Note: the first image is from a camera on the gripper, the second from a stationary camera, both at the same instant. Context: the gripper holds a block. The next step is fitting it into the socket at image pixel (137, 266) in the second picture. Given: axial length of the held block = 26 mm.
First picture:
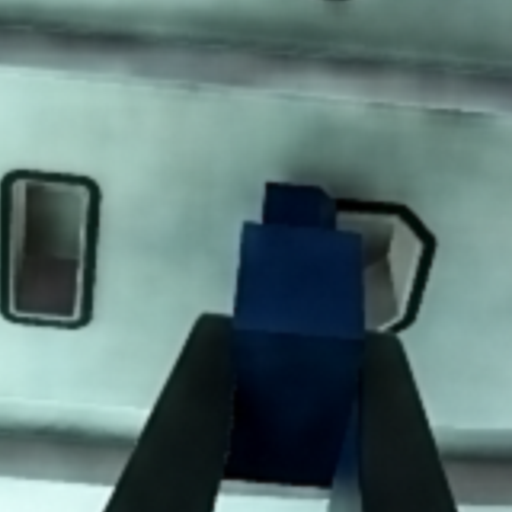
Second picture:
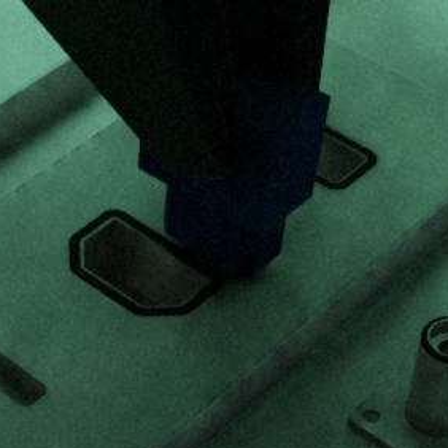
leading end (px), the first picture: (294, 244)
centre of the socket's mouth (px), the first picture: (367, 279)
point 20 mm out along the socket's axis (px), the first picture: (386, 402)
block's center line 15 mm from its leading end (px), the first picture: (290, 335)
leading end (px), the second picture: (217, 239)
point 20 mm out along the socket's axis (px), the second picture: (136, 156)
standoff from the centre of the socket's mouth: 2.6 mm
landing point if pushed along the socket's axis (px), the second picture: (216, 253)
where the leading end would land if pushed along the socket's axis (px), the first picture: (293, 230)
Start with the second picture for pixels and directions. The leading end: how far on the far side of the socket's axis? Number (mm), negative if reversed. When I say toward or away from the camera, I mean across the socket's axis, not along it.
3.2
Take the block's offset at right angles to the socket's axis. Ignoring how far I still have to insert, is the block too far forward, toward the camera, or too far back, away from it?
It's too far back.
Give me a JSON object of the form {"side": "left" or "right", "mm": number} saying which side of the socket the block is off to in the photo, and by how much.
{"side": "right", "mm": 11.2}
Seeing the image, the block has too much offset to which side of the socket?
The right
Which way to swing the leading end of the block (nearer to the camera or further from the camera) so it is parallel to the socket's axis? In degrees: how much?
3° further
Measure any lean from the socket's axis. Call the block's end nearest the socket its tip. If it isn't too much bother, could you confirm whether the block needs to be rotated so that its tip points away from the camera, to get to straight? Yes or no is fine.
Yes
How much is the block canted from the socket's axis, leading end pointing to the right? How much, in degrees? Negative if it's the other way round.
-4
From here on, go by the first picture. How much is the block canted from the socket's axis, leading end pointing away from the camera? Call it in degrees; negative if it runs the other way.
2
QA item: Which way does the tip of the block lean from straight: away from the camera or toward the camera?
The tip leans 2° away from the camera.
